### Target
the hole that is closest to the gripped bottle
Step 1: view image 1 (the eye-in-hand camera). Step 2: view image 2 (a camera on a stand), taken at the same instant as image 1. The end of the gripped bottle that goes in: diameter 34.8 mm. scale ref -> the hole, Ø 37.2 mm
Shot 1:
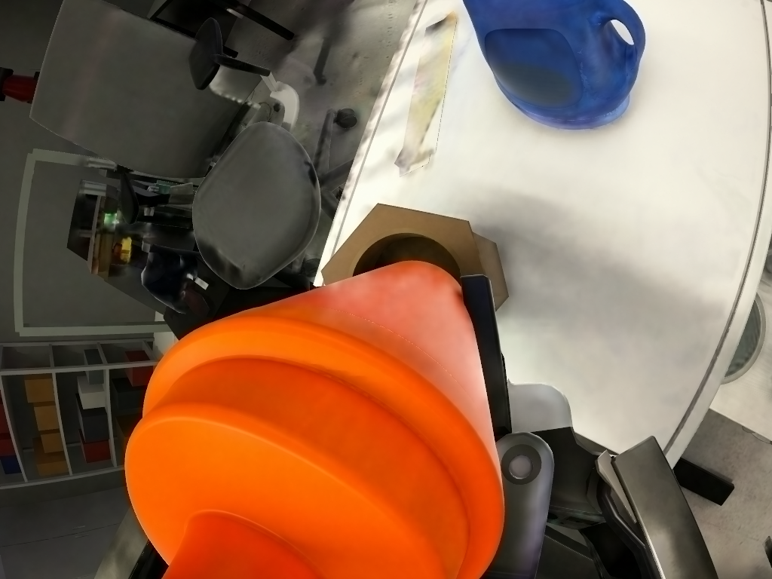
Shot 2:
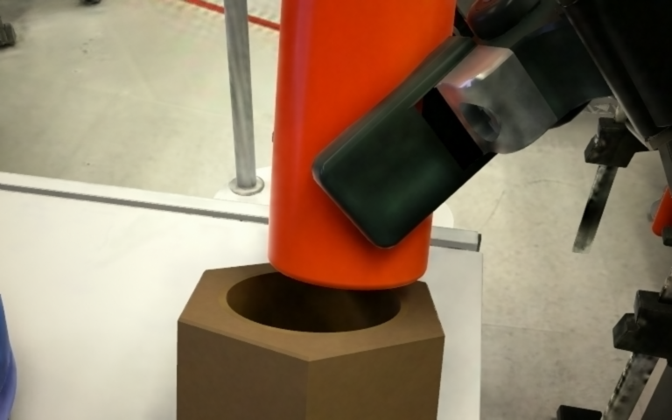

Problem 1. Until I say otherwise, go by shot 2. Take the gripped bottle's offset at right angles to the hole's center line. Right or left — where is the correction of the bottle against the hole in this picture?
Left

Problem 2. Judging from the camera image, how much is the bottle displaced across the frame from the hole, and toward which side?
7 mm toward the right

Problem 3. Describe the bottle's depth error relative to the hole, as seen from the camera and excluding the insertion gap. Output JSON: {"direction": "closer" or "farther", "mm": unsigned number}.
{"direction": "farther", "mm": 5}

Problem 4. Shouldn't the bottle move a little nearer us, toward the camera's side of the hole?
Yes
